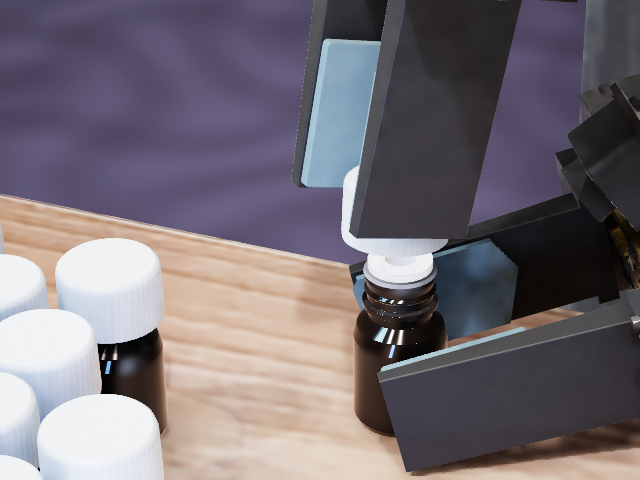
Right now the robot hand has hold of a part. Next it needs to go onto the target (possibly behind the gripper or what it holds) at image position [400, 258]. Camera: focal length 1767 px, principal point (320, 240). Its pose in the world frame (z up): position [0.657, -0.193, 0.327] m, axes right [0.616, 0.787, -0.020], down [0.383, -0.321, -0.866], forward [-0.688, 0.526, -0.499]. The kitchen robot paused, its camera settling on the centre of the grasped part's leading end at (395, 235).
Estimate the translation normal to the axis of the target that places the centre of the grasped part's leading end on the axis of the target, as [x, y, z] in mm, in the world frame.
[-1.7, 3.2, 0.0]
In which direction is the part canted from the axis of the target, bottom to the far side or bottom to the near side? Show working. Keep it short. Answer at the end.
If it were straight, the part would be seen about 60° from end-on
It's seen about 67° from end-on
Its top leans 67 - 60 = 7° to the far side, so its bottom points to the near side
=> near side
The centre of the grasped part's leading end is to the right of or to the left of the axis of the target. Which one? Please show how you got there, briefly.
Bottom at (395, 235), target at (400, 258)
Gap along the axis ≈ 8.5 mm
Pushed straight on, it lands at (395, 264)
Its miss has a component of 5.3 px left
Scale that way ≈ 3.89 px/mm
Offset = 5.3 / 3.89 = 1.4 mm
=> left
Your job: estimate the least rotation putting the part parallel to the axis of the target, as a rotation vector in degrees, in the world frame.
[6, 4, 0]
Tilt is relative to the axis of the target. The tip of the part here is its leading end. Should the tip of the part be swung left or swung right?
It should be swung right.
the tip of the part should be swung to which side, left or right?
right
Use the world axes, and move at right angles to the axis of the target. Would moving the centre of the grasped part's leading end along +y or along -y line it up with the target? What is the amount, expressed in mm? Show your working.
Move right ≈ 1.4 mm, along [0.65, 0.76, 0.00]
Move to the far side ≈ 3.4 mm, along [-0.76, 0.65, 0.00]
y: 1.4 × 0.76 + 3.4 × 0.65 = 3.3 mm
=> 3.3 mm +y
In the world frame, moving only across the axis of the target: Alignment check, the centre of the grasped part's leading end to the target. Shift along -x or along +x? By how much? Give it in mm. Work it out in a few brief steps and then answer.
Move right ≈ 1.4 mm, along [0.65, 0.76, 0.00]
Move to the far side ≈ 3.4 mm, along [-0.76, 0.65, 0.00]
x: 1.4 × 0.65 + 3.4 × -0.76 = -1.7 mm
=> 1.7 mm -x
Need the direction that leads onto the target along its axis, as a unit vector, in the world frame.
[0.00, 0.00, -1.00]
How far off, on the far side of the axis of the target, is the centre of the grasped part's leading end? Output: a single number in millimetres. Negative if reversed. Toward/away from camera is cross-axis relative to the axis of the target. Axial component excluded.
-3.4
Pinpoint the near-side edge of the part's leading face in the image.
(395, 257)
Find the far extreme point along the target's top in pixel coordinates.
(400, 241)
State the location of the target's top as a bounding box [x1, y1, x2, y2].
[367, 241, 433, 275]
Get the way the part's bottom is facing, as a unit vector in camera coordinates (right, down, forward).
[-0.02, 0.92, 0.39]
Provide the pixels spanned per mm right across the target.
3.9
